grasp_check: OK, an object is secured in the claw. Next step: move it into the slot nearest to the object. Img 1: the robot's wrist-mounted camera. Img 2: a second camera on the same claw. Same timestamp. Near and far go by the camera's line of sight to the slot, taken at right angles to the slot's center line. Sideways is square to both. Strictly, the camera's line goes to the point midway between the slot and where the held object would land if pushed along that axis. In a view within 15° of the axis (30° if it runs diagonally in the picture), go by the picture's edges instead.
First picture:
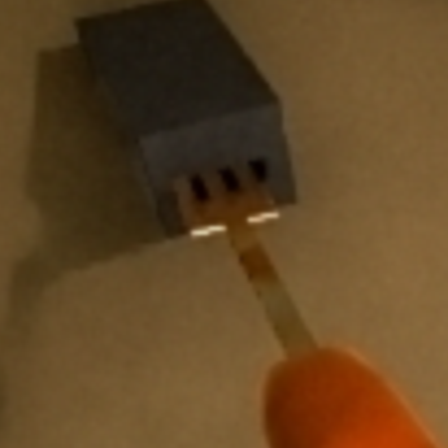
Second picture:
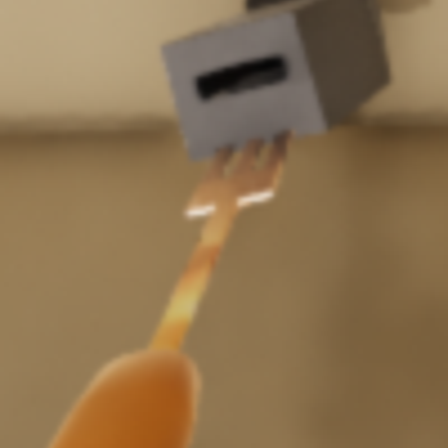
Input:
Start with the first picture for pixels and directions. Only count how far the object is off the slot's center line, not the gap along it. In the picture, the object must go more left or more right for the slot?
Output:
More right
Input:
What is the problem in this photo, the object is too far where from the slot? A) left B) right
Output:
A
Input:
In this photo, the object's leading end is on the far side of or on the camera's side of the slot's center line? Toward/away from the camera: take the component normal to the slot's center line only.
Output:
camera's side
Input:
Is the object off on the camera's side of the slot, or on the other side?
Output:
the camera's side
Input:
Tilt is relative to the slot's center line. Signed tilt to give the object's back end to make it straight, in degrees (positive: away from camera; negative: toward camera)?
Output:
+13.6°
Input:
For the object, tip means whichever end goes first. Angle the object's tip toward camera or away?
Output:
toward
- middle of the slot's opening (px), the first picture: [223, 181]
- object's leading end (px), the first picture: [208, 172]
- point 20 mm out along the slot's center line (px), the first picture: [254, 232]
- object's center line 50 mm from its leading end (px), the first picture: [265, 273]
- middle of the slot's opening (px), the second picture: [240, 77]
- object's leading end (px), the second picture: [256, 140]
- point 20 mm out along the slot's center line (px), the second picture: [205, 96]
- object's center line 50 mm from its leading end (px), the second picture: [197, 278]
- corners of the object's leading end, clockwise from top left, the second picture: [218, 146], [293, 127], [295, 133], [220, 152]
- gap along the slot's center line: 12.8 mm
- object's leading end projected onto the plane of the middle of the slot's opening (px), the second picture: [277, 126]
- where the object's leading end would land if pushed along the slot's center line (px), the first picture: [189, 140]
